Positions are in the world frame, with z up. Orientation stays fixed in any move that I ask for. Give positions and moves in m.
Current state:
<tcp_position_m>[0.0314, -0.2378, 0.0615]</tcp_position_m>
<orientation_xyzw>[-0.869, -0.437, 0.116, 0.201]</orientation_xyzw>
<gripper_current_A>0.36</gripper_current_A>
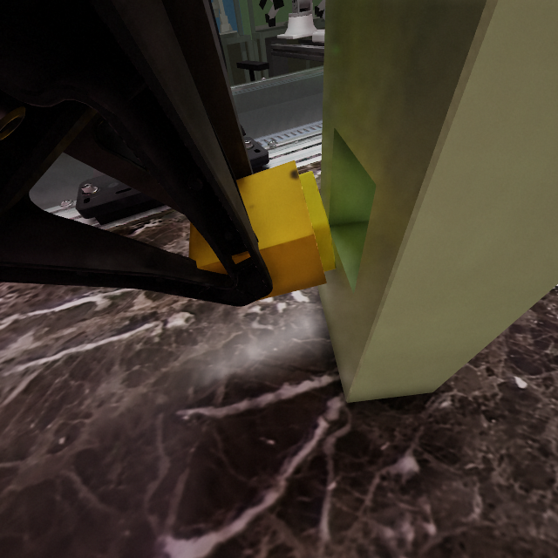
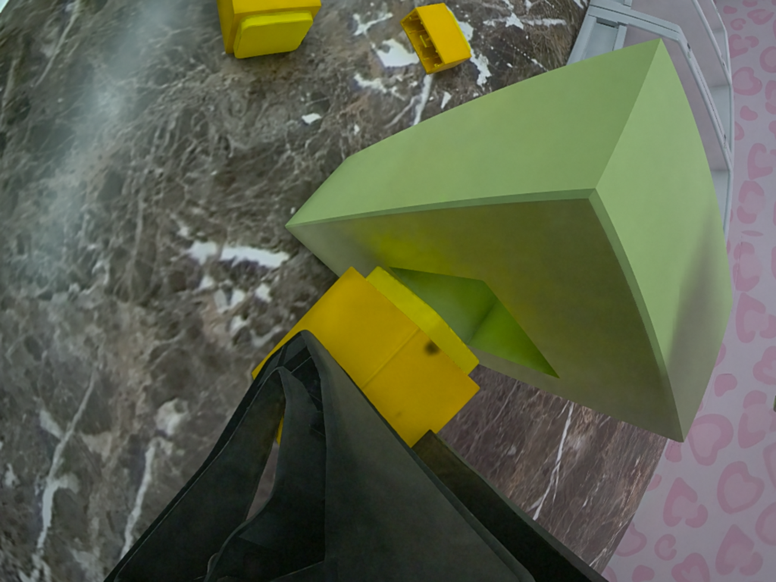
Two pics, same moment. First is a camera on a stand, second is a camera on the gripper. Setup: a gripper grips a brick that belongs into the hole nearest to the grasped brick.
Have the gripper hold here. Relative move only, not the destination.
[0.0000, 0.0000, 0.0000]

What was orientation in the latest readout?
[-0.869, -0.437, 0.116, 0.201]
